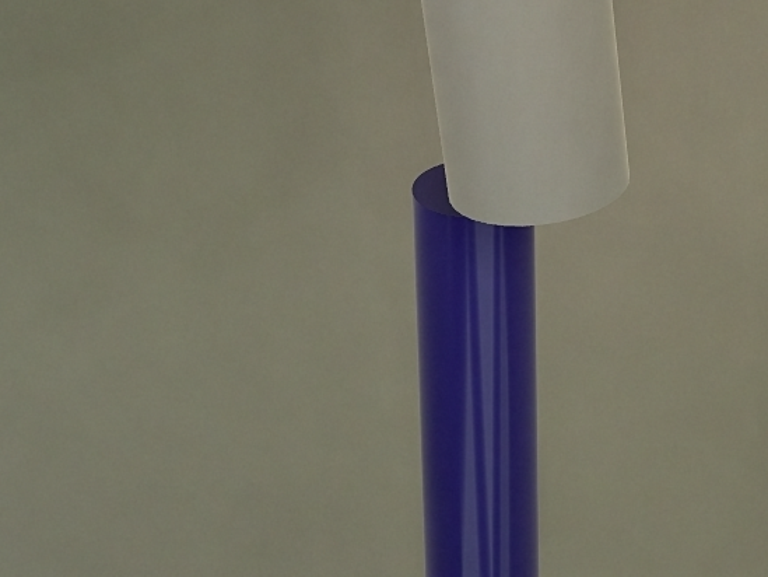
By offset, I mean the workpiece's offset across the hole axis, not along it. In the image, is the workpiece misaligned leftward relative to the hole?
Yes

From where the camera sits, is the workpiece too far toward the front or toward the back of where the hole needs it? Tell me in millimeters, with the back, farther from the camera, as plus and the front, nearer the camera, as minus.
+6 mm

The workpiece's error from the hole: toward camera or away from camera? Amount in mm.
Away from camera, 6 mm.

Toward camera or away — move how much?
6 mm toward the camera.

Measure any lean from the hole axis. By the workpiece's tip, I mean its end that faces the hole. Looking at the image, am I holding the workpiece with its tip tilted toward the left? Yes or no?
No

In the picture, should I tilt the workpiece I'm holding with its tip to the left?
Yes

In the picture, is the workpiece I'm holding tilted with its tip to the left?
No

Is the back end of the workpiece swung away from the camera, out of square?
Yes

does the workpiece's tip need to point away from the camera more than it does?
yes
